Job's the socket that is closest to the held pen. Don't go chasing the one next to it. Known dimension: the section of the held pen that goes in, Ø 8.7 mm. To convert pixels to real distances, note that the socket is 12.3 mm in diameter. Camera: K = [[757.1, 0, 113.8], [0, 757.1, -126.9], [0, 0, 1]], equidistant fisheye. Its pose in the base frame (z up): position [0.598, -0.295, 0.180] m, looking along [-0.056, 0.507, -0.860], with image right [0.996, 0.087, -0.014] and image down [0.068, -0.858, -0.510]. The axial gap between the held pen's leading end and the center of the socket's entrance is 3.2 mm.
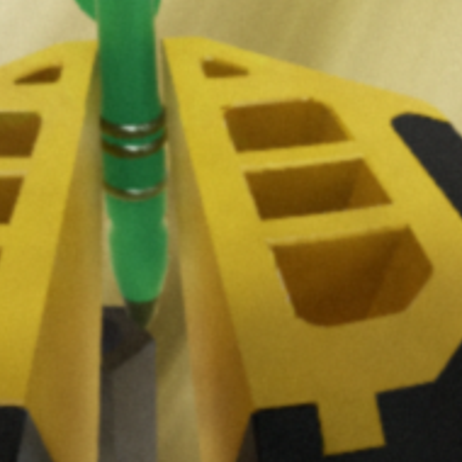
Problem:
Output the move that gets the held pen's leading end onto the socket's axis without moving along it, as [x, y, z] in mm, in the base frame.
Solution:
[-9.3, 0.2, -2.1]
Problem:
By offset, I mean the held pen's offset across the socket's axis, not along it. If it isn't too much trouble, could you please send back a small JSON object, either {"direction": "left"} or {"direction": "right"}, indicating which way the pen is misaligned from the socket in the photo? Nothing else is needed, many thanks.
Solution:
{"direction": "right"}
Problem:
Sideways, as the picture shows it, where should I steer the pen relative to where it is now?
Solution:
Further left
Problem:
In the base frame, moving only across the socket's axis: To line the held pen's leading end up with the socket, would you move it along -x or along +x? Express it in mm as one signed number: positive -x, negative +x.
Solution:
+9.3
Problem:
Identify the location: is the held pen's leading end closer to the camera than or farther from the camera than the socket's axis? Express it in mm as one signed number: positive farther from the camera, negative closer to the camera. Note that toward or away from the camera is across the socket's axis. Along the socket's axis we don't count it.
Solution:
-2.6
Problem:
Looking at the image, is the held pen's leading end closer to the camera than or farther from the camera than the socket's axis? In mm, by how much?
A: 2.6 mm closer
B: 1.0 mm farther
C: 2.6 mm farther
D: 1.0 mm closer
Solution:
A
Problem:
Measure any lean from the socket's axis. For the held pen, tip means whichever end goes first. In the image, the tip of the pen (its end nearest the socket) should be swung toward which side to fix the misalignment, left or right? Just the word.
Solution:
left
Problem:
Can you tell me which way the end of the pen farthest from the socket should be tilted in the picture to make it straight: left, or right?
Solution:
Right
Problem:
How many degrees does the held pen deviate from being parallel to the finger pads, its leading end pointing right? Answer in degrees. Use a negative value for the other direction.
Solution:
0
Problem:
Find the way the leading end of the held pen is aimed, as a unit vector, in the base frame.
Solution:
[0.11, -0.73, -0.68]
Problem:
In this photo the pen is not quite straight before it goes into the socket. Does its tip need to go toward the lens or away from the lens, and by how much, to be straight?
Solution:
Toward the lens, 11°
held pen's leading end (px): (142, 326)
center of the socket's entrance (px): (85, 335)
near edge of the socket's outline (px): (84, 357)
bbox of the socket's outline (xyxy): [47, 315, 123, 357]
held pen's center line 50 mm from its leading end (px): (127, 48)
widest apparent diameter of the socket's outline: 76 px
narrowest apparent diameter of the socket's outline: 41 px
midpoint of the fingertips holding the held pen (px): (128, 67)
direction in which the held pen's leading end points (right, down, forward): [0.06, 0.98, 0.21]
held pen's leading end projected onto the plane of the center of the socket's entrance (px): (143, 342)
